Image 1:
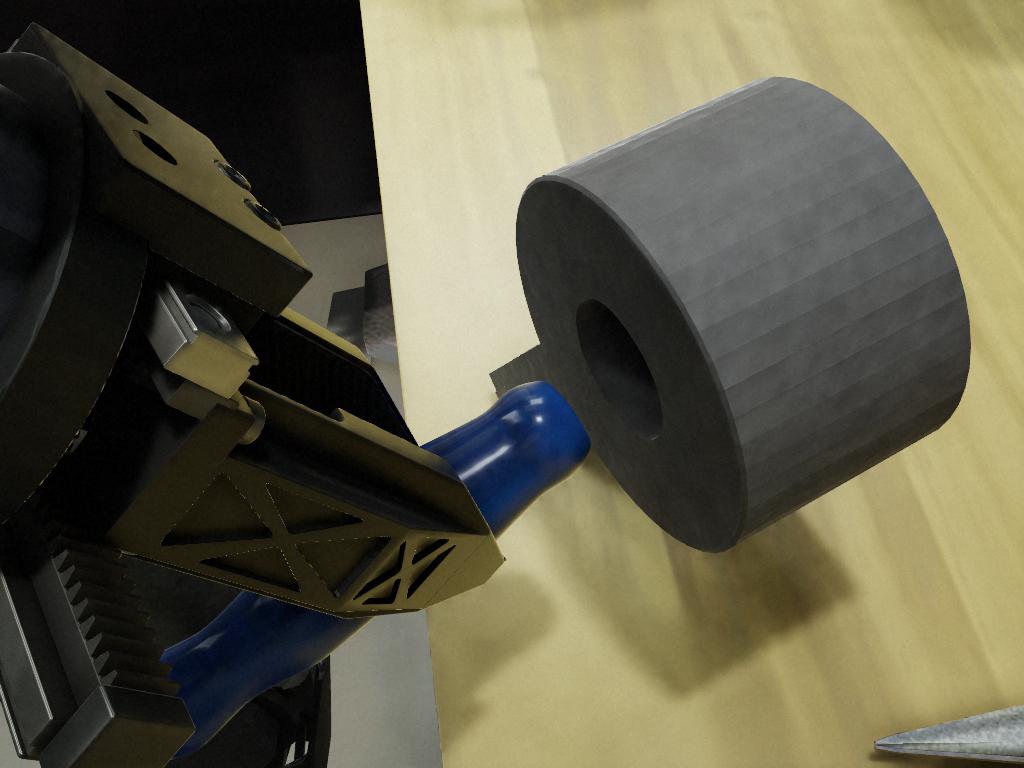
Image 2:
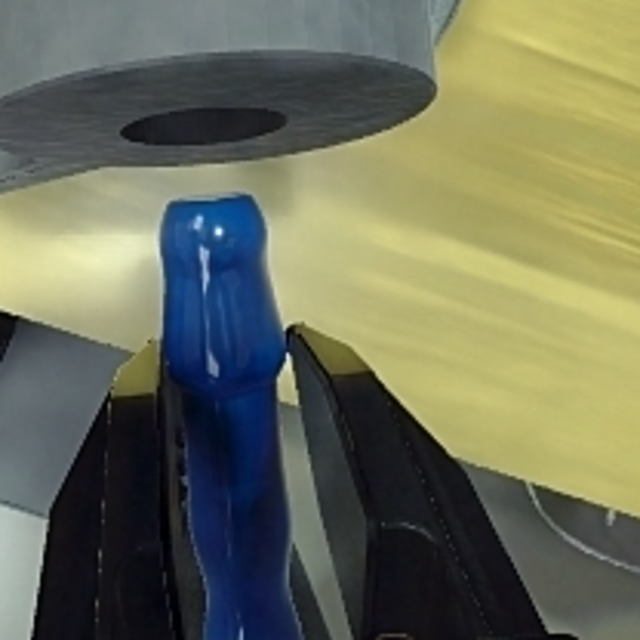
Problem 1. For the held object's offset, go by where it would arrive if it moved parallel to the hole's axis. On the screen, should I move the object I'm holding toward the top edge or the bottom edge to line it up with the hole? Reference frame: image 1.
top
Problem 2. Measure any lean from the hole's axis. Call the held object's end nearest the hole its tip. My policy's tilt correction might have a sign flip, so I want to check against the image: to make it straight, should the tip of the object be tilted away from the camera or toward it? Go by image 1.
The tip should be tilted away from the camera.
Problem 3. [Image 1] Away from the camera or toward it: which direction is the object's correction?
Toward the camera.
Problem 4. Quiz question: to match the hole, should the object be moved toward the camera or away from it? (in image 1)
Toward it
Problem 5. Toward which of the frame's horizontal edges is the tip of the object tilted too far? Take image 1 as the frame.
Toward the top edge
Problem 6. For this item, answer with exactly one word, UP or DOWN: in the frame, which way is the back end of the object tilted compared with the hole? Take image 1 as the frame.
DOWN
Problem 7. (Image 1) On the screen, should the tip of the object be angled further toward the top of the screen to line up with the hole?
No
